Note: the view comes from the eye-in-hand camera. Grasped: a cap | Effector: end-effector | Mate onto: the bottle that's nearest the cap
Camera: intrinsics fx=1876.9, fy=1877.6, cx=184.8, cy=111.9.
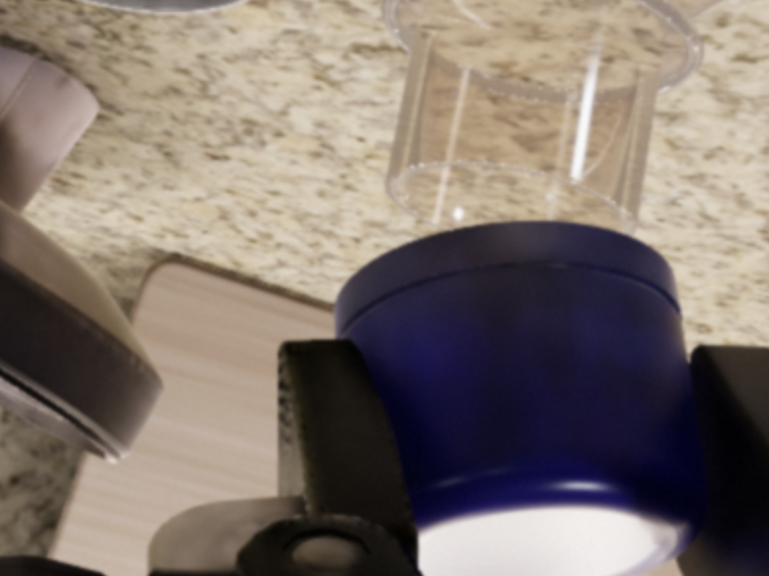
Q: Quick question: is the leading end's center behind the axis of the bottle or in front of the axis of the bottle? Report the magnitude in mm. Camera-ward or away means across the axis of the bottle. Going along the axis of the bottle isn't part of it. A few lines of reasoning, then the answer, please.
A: Leading end at (502, 299), bottle at (509, 207)
Gap along the axis ≈ 13.8 mm
Pushed straight on, it lands at (527, 159)
Its miss has a component of 50.4 px toward the viewer
Scale that way ≈ 3.55 px/mm
Offset = 50.4 / 3.55 = 14.2 mm
So: in front, 14.2 mm

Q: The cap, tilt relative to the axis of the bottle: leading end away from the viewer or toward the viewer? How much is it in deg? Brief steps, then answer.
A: If it were straight, the cap would be seen about 73° from end-on
It's seen about 64° from end-on
Its rear end leans 73 - 64 = 9° toward the viewer, so its leading end points away from the viewer
So: away, 9°

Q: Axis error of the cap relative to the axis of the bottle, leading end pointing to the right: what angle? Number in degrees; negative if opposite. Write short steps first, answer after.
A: Leading end at (502, 299)
20 mm back along its center line: (528, 511)
If it were straight, that would be at (464, 517)
The difference has a component of 61.1 px to the right
At about 11.87 px/mm, that's 61.1 / 11.87 = 5.1 mm
Its rear end leans asin(5.1 / 20) = 15° that way, so its leading end points to the left
So: -15
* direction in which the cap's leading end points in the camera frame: [-0.02, -0.85, 0.53]
